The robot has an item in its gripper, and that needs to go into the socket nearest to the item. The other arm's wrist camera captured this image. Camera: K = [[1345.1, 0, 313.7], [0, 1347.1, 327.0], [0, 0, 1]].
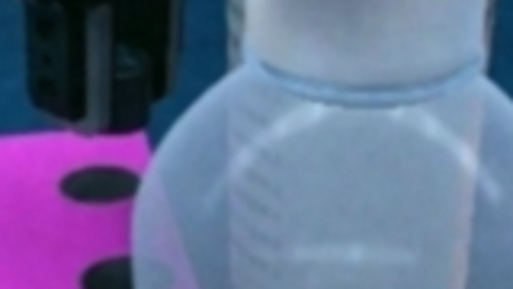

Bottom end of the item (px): (110, 117)
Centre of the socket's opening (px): (100, 184)
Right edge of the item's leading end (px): (150, 117)
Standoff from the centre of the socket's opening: 24.0 mm
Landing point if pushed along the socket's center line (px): (115, 194)
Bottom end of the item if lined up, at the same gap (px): (95, 108)
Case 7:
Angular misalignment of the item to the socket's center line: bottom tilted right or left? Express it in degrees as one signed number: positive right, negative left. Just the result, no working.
-3
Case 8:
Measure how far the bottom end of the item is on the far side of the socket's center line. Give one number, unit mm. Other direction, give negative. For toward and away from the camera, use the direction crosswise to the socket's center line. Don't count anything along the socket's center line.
-6.6
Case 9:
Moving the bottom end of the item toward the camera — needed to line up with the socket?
No
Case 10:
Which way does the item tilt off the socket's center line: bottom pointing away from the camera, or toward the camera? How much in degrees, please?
3° away
